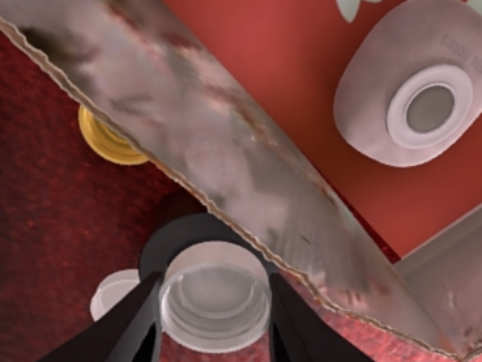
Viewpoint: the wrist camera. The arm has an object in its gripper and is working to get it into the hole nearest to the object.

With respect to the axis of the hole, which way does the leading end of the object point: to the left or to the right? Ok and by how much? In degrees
4.4 degrees right

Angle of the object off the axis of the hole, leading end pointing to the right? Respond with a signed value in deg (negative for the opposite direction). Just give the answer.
4.4

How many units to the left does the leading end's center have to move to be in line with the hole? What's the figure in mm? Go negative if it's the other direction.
2.2

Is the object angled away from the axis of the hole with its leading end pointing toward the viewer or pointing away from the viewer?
away

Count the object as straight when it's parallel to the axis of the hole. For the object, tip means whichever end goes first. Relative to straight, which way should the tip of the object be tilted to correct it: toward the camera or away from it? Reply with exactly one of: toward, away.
toward

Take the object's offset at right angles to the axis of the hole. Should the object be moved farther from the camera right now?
Yes

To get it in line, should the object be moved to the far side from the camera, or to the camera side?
To the far side from the camera, 22.3 mm.

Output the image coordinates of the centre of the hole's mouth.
(210, 272)

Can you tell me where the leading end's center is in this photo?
(216, 282)

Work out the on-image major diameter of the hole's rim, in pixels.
89

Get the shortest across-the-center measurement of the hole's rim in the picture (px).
68

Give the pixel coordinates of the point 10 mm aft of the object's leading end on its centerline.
(215, 302)

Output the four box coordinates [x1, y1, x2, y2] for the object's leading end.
[166, 239, 267, 320]

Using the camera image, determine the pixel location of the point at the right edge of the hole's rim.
(254, 268)

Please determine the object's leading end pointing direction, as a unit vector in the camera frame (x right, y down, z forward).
[-0.01, -0.46, 0.89]

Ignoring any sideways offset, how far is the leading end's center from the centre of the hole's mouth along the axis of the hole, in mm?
31.7 mm

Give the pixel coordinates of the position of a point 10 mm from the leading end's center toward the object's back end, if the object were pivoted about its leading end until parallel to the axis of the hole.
(218, 304)
